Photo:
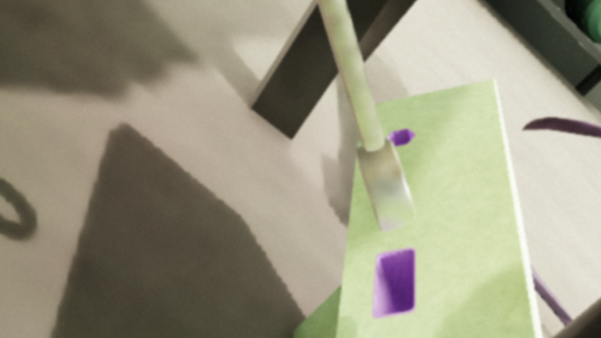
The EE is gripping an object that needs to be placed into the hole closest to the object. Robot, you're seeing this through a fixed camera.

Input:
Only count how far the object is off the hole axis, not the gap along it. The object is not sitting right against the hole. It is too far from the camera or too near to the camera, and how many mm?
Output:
Too far from the camera, by 5.4 mm.

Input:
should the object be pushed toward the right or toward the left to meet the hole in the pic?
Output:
toward the left

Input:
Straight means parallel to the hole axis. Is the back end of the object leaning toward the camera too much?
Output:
Yes

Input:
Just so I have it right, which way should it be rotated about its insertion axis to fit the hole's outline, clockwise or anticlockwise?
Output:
Clockwise
